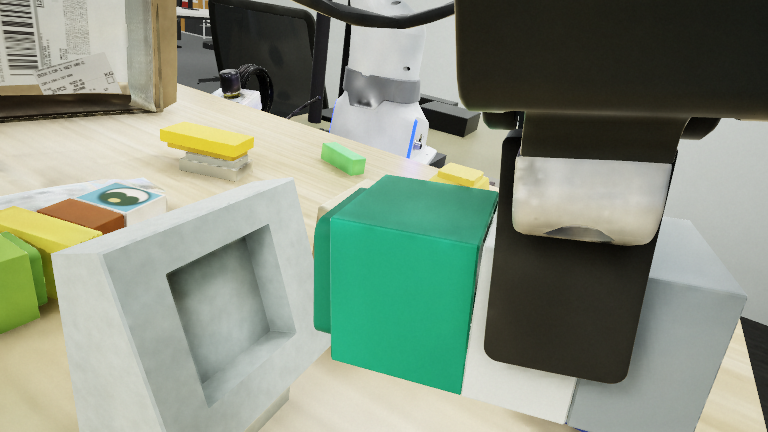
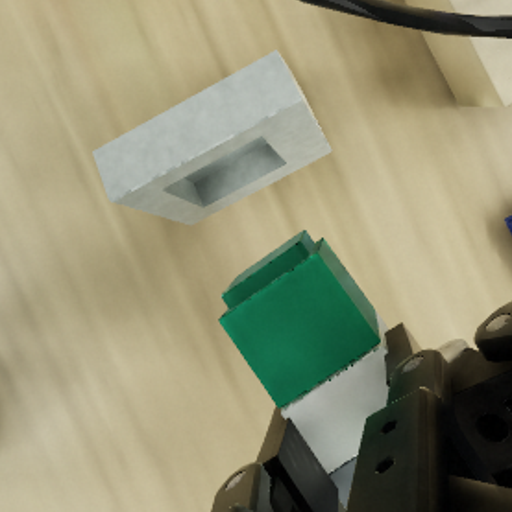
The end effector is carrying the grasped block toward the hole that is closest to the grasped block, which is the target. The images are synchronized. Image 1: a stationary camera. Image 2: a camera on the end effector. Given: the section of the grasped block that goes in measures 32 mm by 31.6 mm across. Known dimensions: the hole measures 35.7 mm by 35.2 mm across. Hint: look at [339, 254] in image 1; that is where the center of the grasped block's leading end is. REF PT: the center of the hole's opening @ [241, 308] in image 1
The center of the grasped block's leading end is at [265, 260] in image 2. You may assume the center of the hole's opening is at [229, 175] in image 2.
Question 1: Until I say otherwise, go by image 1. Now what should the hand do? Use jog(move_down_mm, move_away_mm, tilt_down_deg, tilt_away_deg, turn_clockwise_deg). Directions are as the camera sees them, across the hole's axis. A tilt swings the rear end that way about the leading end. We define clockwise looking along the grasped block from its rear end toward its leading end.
jog(13.5, 3.6, -11, -14, 1)
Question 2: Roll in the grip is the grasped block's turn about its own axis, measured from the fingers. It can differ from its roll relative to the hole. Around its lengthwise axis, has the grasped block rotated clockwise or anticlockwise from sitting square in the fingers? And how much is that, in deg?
1° anticlockwise
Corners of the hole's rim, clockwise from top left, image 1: [164, 274], [268, 223], [297, 332], [208, 408]
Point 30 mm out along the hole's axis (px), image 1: [334, 314]
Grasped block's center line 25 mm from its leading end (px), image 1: [447, 278]
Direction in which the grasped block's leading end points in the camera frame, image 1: [-0.94, -0.17, 0.28]
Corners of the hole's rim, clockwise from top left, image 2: [159, 190], [261, 136], [288, 163], [203, 207]
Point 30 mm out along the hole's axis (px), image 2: [265, 257]
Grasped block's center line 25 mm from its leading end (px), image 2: [315, 333]
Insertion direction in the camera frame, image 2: [-0.41, -0.84, 0.35]
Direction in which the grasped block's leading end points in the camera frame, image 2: [-0.58, -0.81, 0.09]
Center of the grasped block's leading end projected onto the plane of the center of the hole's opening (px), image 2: [222, 162]
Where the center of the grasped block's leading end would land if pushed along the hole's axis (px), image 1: [234, 256]
